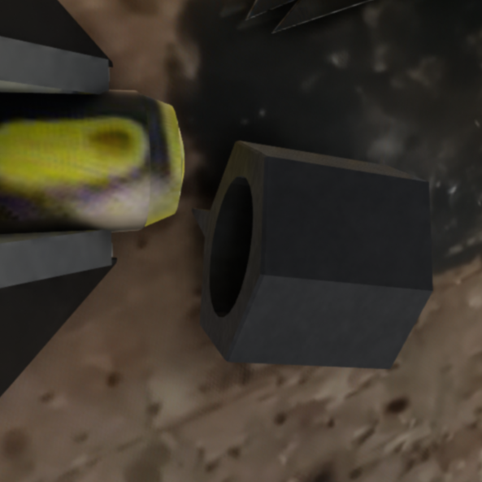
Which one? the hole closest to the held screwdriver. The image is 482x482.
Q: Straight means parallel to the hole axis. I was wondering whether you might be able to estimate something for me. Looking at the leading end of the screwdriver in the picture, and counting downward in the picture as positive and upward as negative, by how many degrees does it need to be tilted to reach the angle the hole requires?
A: +10°

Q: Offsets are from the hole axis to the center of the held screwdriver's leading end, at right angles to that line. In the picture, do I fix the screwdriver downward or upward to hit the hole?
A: Fix it downward in the picture.

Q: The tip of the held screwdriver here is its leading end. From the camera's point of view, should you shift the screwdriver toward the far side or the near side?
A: The near side

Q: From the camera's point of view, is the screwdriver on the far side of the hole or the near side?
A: The far side

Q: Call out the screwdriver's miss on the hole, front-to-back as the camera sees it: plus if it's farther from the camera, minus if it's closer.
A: +3.5 mm

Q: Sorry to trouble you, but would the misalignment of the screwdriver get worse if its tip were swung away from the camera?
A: No

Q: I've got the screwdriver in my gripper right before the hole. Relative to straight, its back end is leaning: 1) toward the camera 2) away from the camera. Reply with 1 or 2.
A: 2
